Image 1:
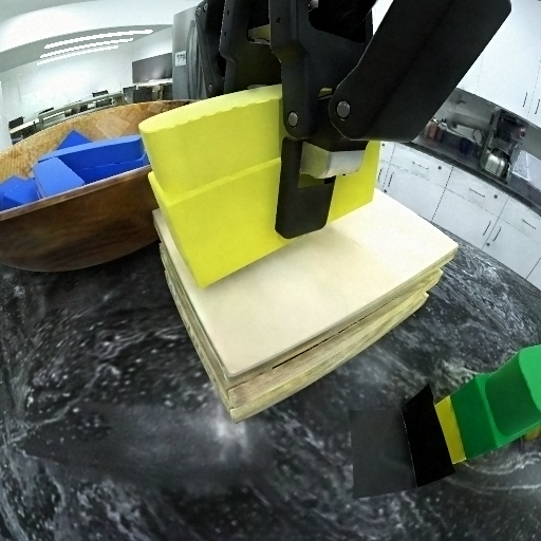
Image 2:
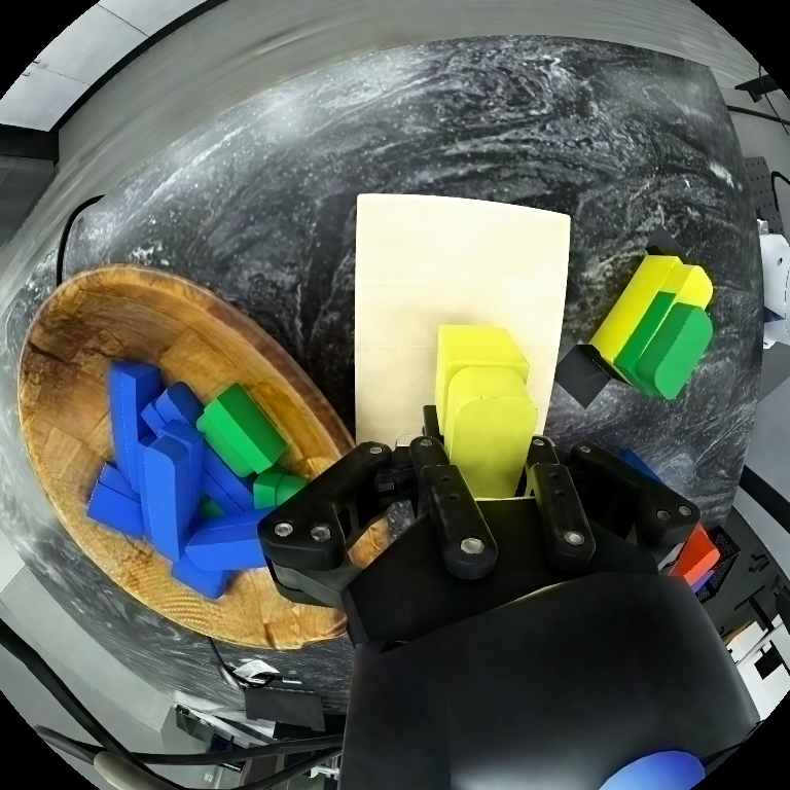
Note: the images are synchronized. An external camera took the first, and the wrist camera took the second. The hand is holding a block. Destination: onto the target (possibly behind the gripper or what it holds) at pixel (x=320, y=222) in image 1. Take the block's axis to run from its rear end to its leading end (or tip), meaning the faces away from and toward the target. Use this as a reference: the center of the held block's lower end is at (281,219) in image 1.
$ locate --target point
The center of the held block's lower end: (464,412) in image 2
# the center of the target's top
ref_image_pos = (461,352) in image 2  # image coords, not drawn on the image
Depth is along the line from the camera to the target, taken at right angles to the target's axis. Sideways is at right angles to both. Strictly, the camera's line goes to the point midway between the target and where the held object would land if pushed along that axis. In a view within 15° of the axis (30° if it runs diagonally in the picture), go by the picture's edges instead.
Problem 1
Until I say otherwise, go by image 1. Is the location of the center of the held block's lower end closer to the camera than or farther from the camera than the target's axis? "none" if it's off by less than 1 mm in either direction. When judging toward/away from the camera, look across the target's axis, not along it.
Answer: Closer

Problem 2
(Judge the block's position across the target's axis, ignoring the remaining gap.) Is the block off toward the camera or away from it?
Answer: toward

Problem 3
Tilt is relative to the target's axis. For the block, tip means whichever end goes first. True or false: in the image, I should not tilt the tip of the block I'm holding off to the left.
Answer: False

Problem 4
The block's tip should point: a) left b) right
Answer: a

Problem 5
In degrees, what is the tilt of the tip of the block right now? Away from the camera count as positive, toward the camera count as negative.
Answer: +7°

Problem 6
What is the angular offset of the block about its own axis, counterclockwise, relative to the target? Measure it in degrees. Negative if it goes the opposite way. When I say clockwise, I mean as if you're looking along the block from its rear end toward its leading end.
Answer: 2

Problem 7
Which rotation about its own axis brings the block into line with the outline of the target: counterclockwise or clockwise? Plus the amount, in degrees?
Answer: Clockwise, 2°
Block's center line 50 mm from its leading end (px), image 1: (271,113)
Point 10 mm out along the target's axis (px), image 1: (323,206)
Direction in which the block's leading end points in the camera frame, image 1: [0.09, 0.67, 0.74]
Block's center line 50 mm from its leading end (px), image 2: (478,482)
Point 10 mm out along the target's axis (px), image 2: (463,357)
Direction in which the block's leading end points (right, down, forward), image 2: [0.05, -0.52, 0.85]
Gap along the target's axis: 10 mm
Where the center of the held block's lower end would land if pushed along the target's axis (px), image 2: (461,404)
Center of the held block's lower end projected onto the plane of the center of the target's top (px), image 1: (278,237)

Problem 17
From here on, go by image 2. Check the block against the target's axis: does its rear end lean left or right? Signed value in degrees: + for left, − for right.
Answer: 6

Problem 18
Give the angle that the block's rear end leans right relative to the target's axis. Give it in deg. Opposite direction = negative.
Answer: -6
